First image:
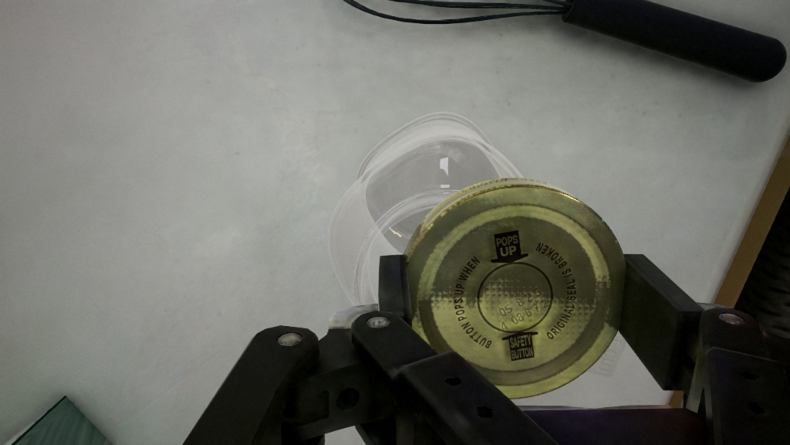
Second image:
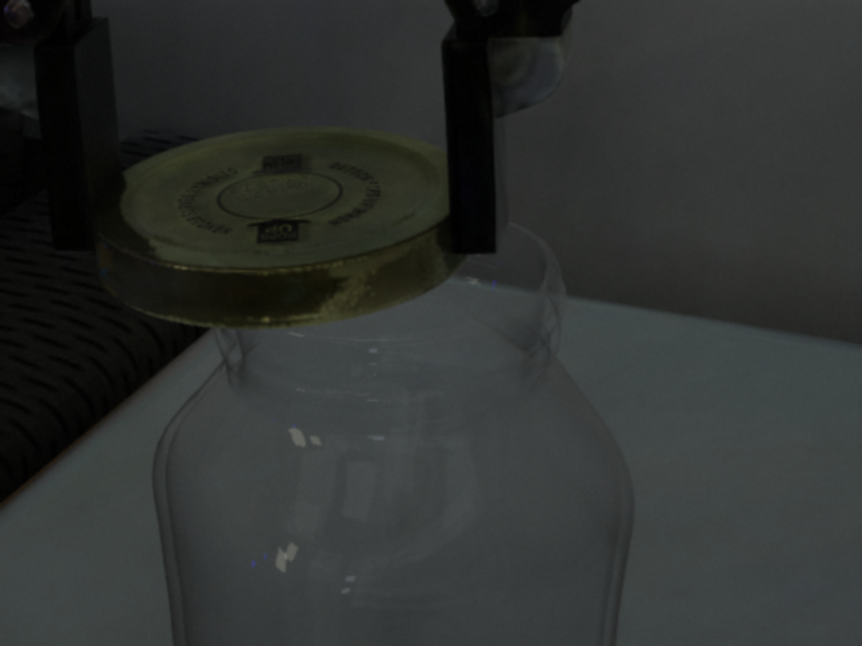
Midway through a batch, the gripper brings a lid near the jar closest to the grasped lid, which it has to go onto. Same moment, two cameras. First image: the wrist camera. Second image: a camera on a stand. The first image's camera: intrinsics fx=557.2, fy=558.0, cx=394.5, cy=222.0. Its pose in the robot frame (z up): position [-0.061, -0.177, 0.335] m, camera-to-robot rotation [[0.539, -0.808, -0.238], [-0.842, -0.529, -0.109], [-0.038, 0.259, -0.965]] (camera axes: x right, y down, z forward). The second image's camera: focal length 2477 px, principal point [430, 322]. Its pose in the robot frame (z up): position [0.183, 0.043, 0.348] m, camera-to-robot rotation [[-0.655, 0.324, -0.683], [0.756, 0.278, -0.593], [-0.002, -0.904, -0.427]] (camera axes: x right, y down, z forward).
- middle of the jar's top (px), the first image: [449, 293]
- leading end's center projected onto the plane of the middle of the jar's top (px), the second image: [287, 268]
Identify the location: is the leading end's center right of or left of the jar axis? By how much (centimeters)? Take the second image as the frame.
left, 1.7 cm
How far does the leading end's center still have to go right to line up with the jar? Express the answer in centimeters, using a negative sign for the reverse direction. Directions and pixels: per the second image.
1.7
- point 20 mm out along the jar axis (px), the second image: [385, 156]
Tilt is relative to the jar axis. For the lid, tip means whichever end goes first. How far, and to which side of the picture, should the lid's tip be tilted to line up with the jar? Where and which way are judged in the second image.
3° to the left
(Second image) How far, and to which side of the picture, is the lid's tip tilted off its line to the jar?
3° to the right
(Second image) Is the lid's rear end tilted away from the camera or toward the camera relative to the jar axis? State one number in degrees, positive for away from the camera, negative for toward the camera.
0
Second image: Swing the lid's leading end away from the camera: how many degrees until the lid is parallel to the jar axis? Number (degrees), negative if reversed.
0
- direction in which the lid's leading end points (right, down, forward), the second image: [0.06, 0.90, 0.42]
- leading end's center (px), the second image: [286, 249]
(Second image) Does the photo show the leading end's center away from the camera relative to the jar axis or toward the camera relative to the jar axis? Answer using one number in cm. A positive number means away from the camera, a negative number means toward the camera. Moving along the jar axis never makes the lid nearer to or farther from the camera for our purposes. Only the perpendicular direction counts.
-0.1
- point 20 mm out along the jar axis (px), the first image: [453, 321]
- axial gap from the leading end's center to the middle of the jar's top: 0.4 cm
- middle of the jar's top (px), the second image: [386, 263]
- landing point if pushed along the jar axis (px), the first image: [504, 280]
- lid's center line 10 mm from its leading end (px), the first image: [513, 297]
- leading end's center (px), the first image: [506, 284]
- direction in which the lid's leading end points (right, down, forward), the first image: [-0.02, -0.26, 0.97]
